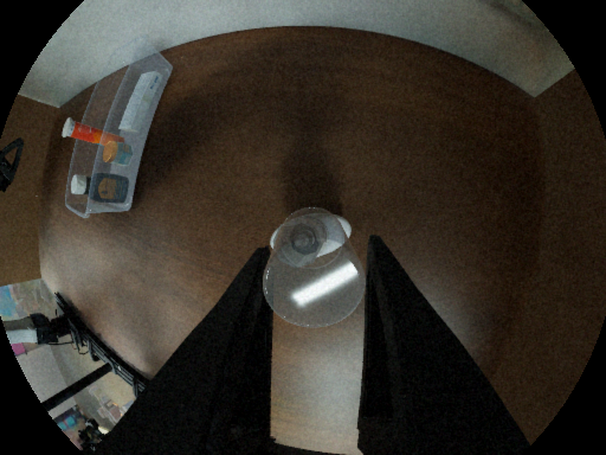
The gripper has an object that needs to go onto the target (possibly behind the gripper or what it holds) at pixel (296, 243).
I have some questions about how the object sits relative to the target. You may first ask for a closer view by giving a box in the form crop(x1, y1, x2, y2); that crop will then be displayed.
crop(250, 160, 390, 300)
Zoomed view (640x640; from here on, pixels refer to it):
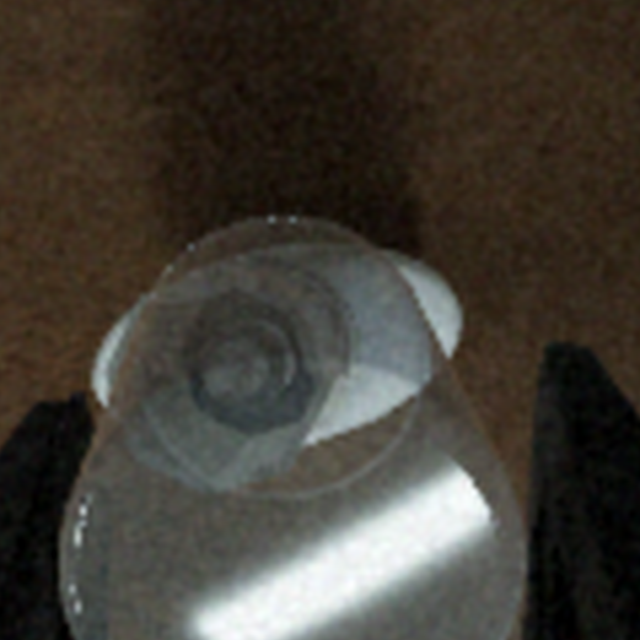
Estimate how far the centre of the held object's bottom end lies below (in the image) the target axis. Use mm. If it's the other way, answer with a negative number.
-3
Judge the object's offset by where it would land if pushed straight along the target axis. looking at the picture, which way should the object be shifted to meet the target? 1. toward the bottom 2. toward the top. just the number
1
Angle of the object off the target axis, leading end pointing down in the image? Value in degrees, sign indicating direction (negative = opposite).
-13
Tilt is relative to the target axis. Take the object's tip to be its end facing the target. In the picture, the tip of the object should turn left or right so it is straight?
right
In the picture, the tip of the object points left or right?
left
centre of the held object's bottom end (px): [282, 364]
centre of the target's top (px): [214, 383]
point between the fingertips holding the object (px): [301, 458]
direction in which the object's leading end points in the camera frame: [0.02, -0.25, 0.97]
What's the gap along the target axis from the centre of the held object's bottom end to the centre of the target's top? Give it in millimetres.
Unclear from nearly end-on: roughly 0 to 8 mm. A side view would settle it.
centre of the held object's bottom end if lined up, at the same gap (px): [203, 389]
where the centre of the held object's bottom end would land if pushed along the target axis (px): [288, 359]
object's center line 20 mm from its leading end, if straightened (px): [254, 384]
